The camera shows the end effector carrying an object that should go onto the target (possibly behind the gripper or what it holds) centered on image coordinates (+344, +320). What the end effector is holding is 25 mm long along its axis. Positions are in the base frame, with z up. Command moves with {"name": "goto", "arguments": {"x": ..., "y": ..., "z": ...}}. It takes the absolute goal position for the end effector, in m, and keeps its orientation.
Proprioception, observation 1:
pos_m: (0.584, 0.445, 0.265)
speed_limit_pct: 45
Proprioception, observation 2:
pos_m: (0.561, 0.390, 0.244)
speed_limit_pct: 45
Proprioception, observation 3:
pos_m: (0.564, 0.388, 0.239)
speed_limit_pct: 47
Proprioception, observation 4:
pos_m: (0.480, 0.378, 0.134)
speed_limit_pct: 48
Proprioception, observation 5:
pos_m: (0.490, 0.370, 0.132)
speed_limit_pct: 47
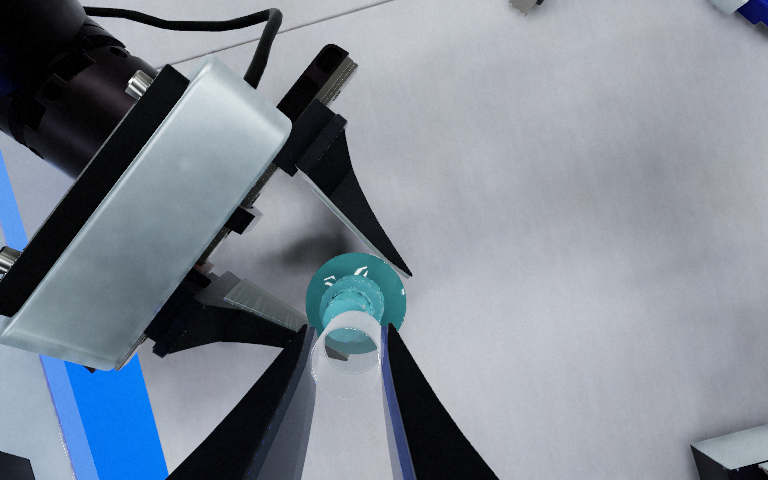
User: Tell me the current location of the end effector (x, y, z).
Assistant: (0.490, 0.370, 0.132)

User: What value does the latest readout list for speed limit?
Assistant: 47%

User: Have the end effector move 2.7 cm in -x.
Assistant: {"name": "goto", "arguments": {"x": 0.463, "y": 0.370, "z": 0.132}}

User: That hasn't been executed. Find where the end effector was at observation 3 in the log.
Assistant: (0.564, 0.388, 0.239)
